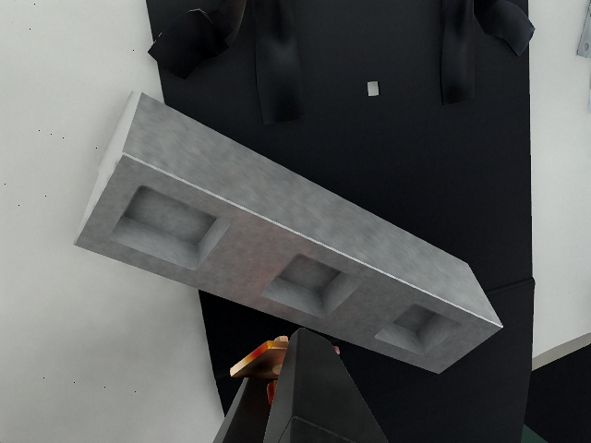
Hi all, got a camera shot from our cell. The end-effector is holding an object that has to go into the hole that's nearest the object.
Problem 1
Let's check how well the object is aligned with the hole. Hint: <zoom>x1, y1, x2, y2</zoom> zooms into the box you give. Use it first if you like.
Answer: <zoom>160, 133, 470, 443</zoom>
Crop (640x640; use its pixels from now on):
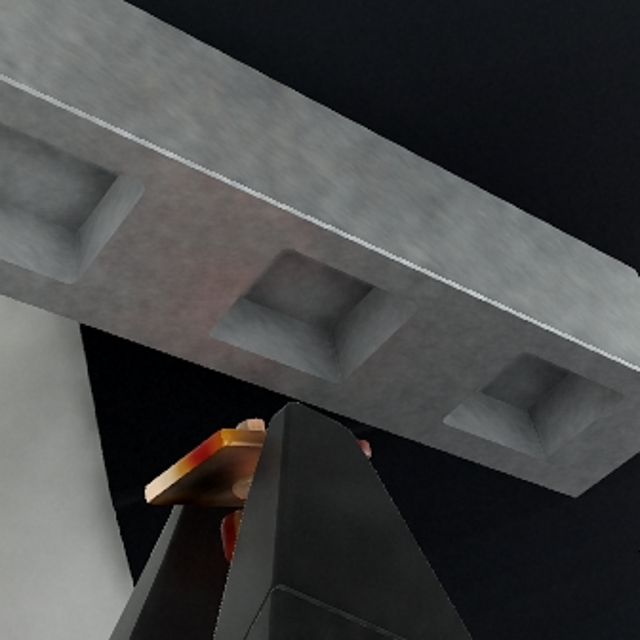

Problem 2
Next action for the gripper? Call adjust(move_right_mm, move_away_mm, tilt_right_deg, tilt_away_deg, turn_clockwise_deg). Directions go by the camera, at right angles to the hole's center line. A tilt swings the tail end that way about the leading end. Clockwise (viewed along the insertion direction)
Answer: adjust(11.5, 0.0, -4, -15, 1)
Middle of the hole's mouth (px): (314, 320)
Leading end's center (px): (250, 424)
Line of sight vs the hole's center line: 48°
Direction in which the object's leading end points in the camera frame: [-0.20, -0.79, 0.57]
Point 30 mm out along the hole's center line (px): (346, 492)
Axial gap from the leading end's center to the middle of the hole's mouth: 17.2 mm
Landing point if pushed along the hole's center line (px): (240, 332)
